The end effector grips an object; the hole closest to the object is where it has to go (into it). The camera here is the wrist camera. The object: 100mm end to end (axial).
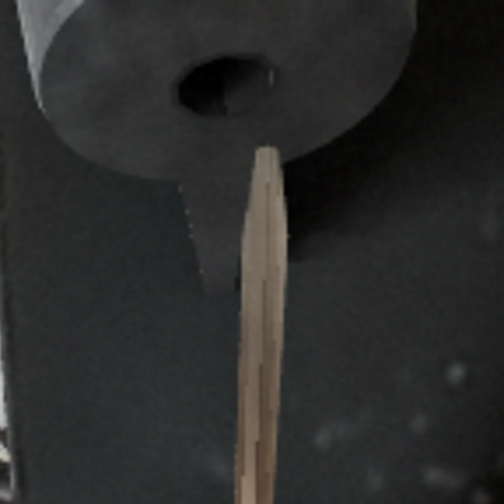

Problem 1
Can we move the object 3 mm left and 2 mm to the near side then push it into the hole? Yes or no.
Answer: No. Tilt the object's back end 10.2 degrees right, pivoting on its leading end. Then make that move, and push it straight in.

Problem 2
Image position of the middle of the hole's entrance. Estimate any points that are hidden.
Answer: [225, 87]

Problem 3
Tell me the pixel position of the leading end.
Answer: [268, 144]

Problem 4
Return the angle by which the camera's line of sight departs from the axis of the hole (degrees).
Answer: 66.4

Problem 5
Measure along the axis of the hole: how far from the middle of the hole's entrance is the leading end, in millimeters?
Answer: 3 mm
